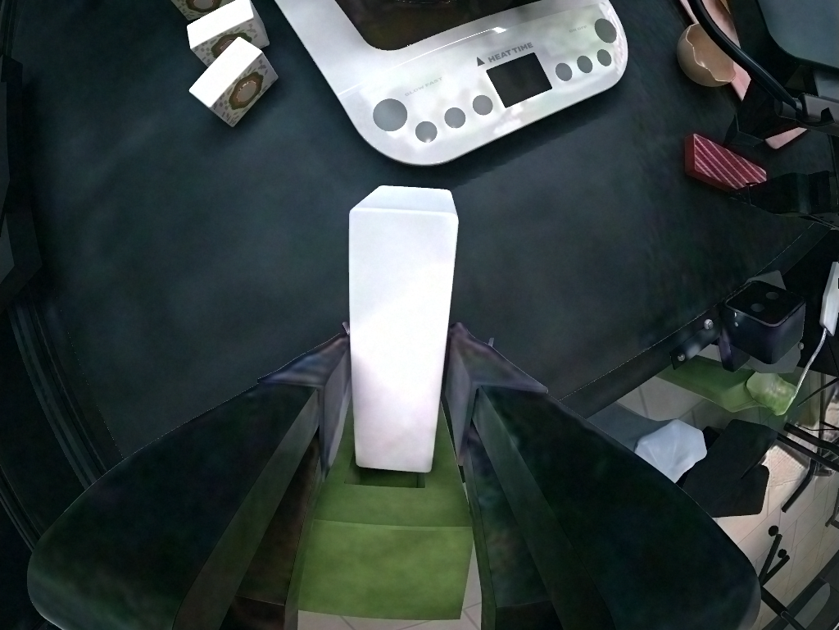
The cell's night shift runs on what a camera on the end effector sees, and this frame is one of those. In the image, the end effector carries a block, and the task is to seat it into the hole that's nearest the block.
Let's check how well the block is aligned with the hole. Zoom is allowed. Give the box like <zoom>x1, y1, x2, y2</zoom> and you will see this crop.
<zoom>120, 40, 620, 540</zoom>
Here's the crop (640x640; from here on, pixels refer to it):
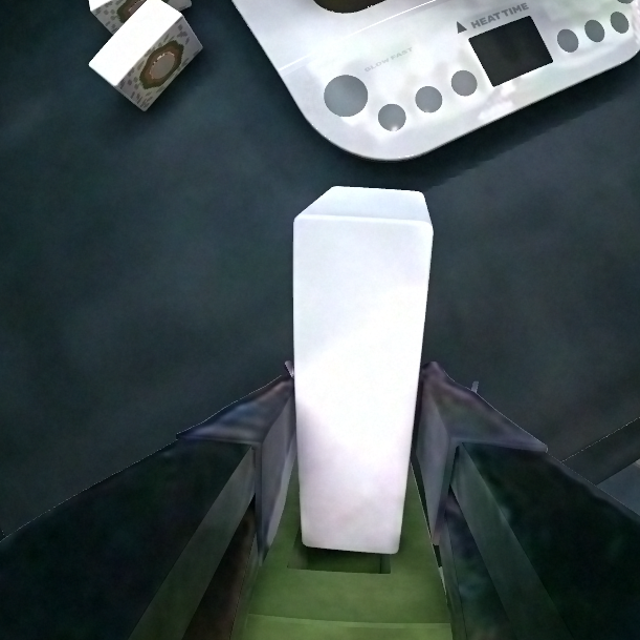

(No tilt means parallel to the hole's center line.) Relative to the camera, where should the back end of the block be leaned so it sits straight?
Away from the camera

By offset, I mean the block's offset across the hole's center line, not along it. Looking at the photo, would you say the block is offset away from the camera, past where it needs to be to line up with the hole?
Yes

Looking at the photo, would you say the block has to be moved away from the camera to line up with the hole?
No

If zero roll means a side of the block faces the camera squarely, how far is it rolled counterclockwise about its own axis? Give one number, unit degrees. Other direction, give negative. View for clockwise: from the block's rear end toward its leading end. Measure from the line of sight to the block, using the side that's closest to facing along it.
-3

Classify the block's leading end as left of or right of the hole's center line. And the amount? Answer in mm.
3.1 mm right

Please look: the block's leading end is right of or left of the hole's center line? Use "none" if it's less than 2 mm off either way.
right

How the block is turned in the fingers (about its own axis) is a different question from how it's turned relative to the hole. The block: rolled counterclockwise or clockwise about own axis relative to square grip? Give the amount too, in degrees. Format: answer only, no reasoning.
4° clockwise

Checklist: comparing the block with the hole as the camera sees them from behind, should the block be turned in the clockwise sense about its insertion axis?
No

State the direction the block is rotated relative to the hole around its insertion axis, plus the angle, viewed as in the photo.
clockwise, 3°

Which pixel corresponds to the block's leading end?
[356, 495]

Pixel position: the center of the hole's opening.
[342, 532]

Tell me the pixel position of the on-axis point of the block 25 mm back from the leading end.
[360, 408]

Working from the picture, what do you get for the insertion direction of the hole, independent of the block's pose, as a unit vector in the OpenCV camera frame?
[-0.05, 0.99, 0.10]

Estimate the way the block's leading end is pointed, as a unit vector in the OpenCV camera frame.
[-0.06, 0.90, 0.43]

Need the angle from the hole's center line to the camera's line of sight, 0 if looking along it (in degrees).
63

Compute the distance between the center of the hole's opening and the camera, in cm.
12.0 cm

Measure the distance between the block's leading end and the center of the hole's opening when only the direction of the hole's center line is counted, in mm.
8.4

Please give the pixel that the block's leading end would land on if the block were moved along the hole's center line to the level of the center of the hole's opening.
[355, 526]
